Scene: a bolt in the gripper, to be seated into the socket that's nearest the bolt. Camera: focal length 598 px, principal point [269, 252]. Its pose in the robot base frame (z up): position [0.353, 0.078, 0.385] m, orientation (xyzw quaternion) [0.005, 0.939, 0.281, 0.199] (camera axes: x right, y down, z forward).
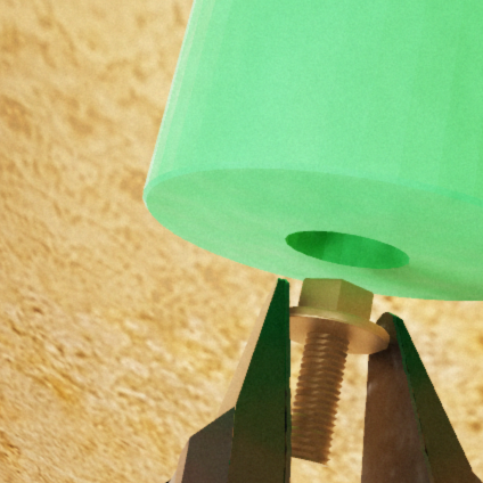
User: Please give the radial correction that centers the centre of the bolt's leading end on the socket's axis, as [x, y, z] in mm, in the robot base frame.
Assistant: [-0.9, -1.1, 1.0]

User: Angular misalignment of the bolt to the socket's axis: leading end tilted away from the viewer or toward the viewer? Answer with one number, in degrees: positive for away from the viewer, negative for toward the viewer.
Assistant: 9

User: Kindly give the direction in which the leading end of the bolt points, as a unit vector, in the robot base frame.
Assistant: [0.04, -0.54, -0.84]

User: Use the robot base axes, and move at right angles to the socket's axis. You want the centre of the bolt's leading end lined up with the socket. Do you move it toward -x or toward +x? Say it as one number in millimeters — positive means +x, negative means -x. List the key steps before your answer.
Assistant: Move to the right ≈ 0.5 mm, along [-0.96, 0.20, -0.18]
Move away from the viewer ≈ -1.7 mm, along [0.27, 0.72, -0.64]
x: 0.5 × -0.96 + -1.7 × 0.27 = -0.9 mm
So: -0.9

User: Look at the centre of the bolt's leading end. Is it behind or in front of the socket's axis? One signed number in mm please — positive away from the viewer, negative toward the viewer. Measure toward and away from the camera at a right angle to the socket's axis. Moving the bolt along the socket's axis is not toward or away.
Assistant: 1.7

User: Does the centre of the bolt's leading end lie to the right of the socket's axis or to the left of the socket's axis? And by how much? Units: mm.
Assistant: 0.5 mm left
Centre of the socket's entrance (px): [346, 251]
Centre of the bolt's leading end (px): [336, 290]
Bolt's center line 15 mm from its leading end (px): [320, 379]
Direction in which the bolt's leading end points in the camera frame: [0.21, -0.90, 0.37]
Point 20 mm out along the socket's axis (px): [325, 371]
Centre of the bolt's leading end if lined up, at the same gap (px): [339, 289]
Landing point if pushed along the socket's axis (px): [343, 253]
